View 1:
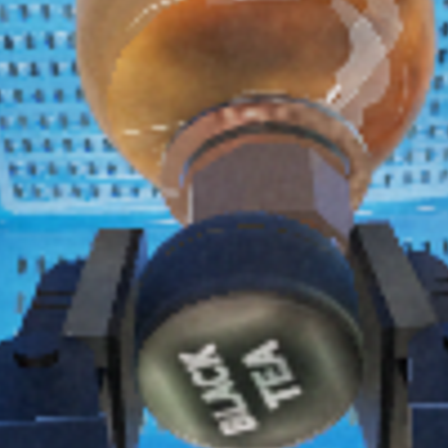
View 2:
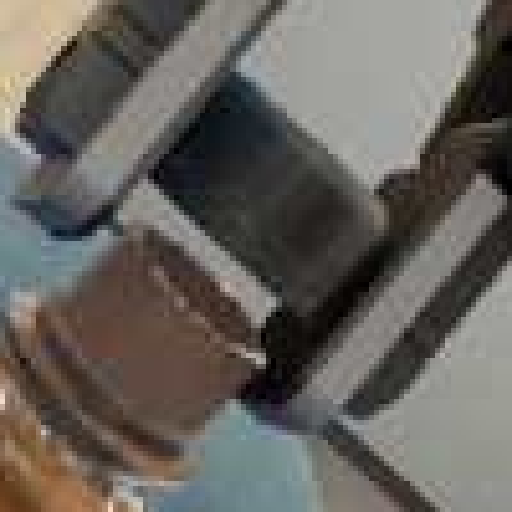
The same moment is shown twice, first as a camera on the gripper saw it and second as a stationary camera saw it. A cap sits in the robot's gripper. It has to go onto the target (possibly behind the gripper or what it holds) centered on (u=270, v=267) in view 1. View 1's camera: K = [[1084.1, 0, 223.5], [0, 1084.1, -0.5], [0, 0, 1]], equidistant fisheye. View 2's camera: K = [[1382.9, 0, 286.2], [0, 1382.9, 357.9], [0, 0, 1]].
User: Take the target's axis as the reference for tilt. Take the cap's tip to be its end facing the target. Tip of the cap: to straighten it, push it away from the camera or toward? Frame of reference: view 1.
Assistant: Toward
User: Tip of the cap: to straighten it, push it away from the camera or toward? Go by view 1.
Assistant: Toward
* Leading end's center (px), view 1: (246, 300)
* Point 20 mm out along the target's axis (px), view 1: (277, 383)
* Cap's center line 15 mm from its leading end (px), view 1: (249, 374)
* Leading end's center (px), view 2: (214, 240)
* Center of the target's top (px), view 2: (201, 291)
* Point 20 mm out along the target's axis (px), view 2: (318, 178)
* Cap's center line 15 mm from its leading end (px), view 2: (298, 148)
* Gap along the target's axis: 5.8 mm
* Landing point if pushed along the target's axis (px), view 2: (180, 272)
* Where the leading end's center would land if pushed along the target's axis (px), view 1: (245, 269)
